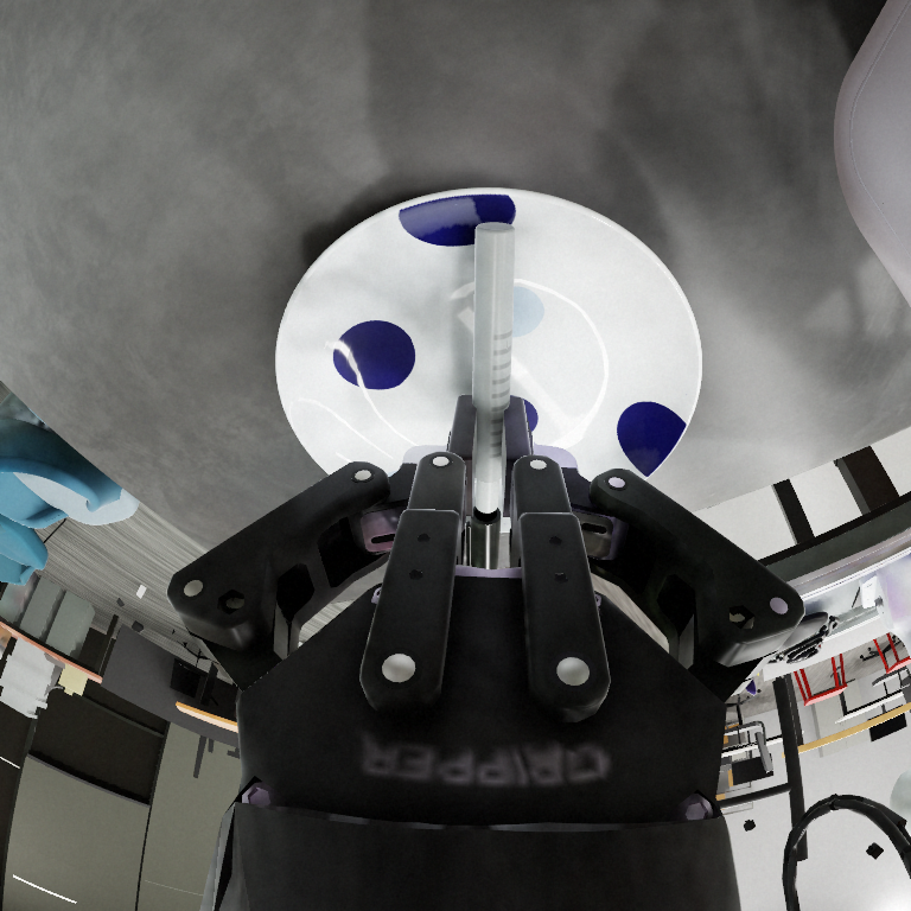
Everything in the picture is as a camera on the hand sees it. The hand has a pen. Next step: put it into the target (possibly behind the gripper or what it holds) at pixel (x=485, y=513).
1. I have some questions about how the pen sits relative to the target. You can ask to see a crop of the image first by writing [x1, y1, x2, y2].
[410, 420, 530, 540]
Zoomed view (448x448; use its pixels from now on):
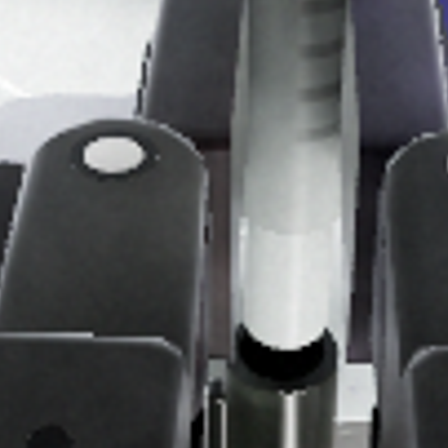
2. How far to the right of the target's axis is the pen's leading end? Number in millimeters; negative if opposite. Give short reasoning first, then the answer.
Leading end at (285, 316), target at (281, 350)
Gap along the axis ≈ 5.0 mm
Pushed straight in, it lands at (284, 351)
Its miss has a component of 2.6 px right
Scale that way ≈ 9.51 px/mm
Offset = 2.6 / 9.51 = 0.3 mm
Answer: 0.3
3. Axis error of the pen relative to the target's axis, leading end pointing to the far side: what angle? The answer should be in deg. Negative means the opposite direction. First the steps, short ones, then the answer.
If it were straight, the pen would be seen about 46° from end-on
It's seen about 41° from end-on
Its rear end leans 46 - 41 = 5° to the near side, so its leading end points to the far side
Answer: 5
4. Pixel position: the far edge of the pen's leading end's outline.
(286, 285)
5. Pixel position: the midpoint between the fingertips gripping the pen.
(296, 10)
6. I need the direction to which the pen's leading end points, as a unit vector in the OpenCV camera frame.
[0.02, 0.73, 0.68]
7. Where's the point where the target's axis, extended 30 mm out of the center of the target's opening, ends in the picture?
(290, 122)
